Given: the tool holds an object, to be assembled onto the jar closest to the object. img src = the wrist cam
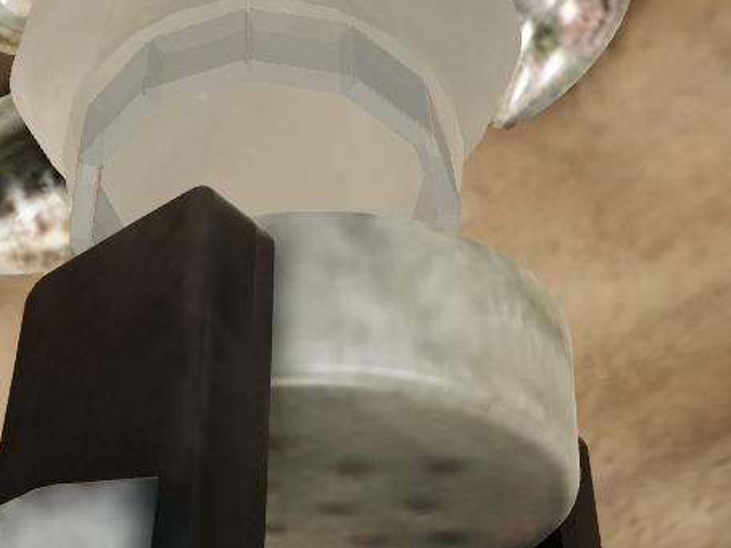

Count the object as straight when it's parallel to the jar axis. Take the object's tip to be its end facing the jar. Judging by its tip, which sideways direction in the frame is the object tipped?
Right
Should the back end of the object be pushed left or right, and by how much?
Right, 5°
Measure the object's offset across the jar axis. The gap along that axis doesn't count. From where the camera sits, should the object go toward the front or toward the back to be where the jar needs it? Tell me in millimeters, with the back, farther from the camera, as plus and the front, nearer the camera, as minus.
-6.8 mm
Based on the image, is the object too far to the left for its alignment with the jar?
No
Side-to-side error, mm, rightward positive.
6.3 mm
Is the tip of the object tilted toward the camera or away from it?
toward
